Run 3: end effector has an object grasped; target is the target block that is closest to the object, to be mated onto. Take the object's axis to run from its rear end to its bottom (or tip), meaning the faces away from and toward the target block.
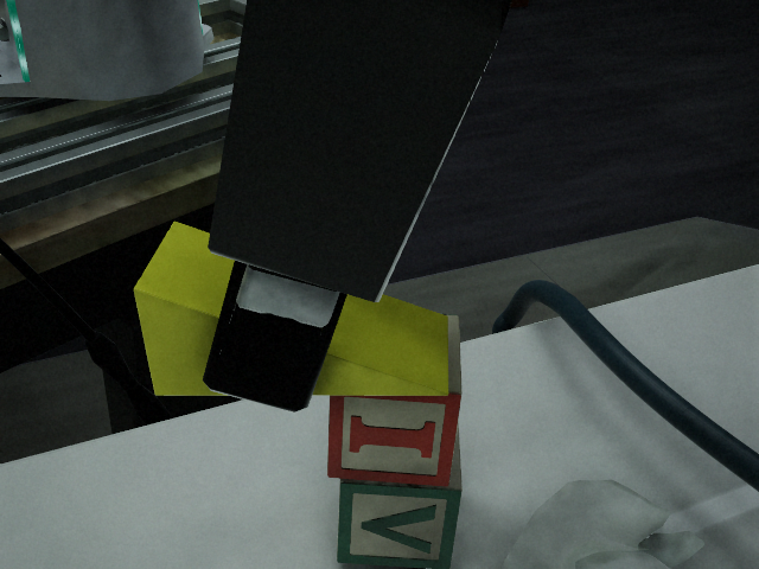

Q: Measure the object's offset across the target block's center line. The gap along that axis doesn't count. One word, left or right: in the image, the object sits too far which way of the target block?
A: left
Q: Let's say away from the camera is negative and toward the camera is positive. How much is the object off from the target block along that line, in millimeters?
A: +13.2 mm
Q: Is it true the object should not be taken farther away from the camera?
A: No
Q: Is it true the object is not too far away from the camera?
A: Yes
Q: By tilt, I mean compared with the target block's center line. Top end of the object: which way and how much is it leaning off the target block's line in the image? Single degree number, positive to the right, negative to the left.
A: -6°
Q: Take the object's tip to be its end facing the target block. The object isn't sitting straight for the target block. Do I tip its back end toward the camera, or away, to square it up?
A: Toward
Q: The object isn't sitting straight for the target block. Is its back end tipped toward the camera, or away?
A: Away
